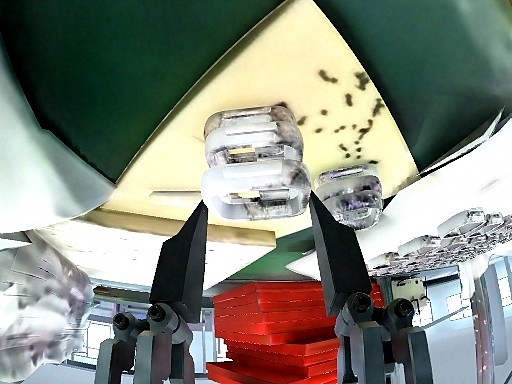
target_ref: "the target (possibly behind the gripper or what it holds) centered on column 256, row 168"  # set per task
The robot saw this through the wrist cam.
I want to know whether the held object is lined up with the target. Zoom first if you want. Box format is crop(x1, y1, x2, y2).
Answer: crop(190, 80, 360, 250)
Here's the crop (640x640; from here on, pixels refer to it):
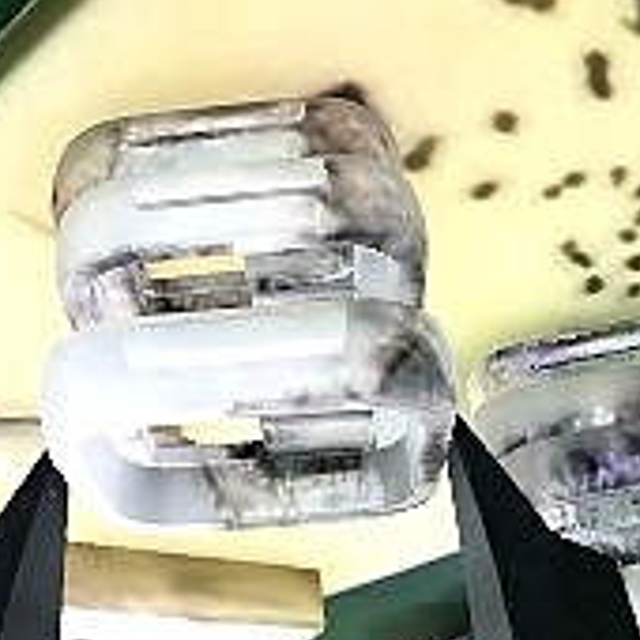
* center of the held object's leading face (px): (253, 393)
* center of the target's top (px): (249, 333)
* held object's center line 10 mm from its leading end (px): (256, 464)
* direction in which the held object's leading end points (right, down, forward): [-0.04, -0.90, 0.42]
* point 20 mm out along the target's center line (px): (256, 464)
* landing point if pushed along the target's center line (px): (249, 329)
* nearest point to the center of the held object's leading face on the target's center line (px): (252, 397)
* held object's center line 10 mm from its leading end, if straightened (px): (256, 462)

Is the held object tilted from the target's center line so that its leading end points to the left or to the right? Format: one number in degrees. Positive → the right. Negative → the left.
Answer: 0

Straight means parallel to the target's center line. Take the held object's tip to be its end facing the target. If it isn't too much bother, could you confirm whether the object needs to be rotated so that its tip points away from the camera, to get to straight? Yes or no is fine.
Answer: Yes
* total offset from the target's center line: 0.9 mm
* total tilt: 4°
